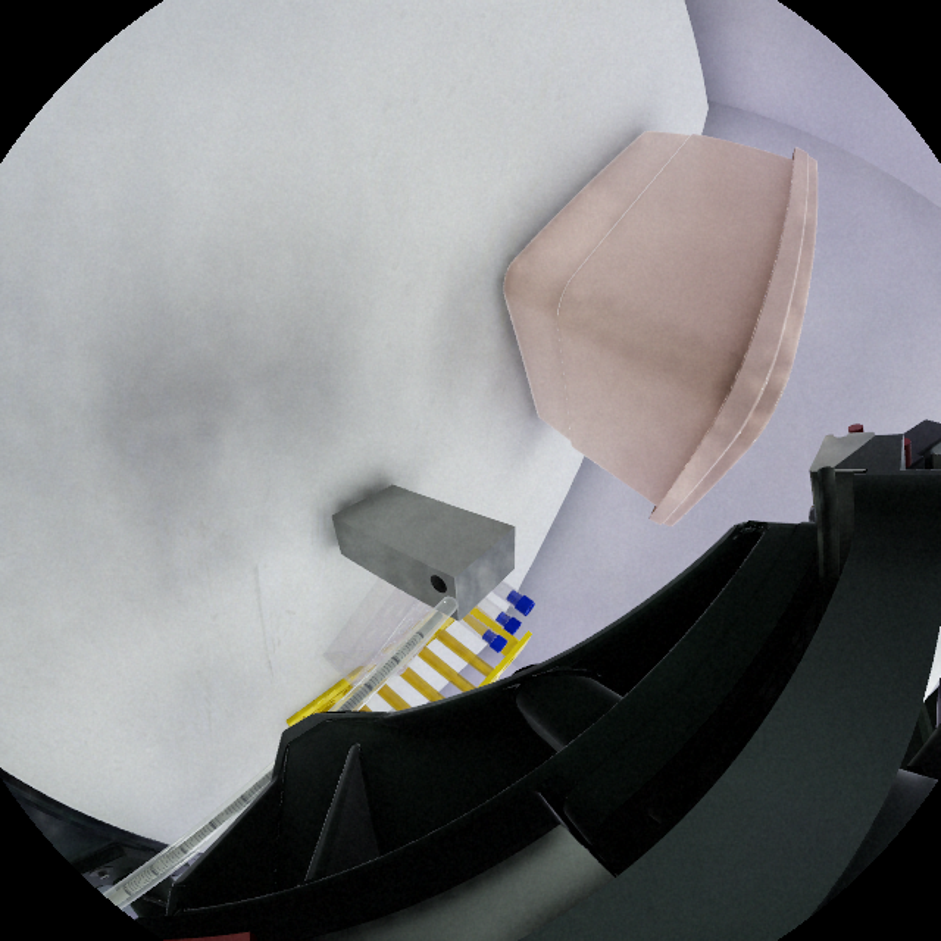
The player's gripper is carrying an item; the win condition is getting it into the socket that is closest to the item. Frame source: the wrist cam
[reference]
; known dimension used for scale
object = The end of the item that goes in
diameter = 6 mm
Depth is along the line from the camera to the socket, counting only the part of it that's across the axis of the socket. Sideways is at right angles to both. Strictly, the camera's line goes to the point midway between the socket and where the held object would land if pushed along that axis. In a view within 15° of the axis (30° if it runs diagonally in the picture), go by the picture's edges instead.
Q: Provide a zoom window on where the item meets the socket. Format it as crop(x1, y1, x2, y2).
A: crop(380, 520, 530, 670)
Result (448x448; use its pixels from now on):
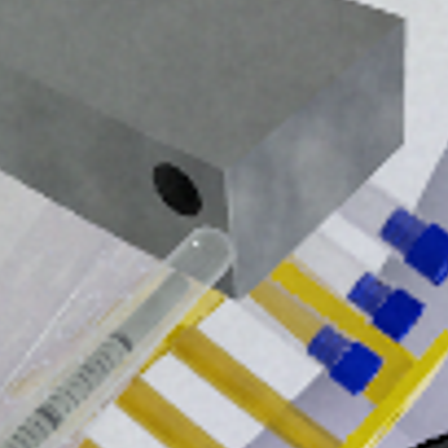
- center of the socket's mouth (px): [176, 190]
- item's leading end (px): [220, 239]
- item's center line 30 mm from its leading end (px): [59, 406]
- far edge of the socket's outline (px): [164, 201]
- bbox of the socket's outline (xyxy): [152, 163, 201, 216]
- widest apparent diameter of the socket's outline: 64 px
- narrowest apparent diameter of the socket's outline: 34 px
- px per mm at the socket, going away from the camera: 4.2
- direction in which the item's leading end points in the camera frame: [0.54, -0.39, 0.75]
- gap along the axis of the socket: 5 mm
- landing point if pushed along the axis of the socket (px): [243, 218]

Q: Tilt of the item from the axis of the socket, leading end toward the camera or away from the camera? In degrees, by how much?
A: away, 1°

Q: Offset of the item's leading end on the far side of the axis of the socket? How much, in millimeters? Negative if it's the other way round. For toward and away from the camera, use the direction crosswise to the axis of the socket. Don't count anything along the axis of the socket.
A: -7

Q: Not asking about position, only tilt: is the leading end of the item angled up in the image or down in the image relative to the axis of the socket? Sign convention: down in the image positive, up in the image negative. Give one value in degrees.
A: -5

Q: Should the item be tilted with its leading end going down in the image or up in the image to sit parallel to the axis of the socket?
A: down
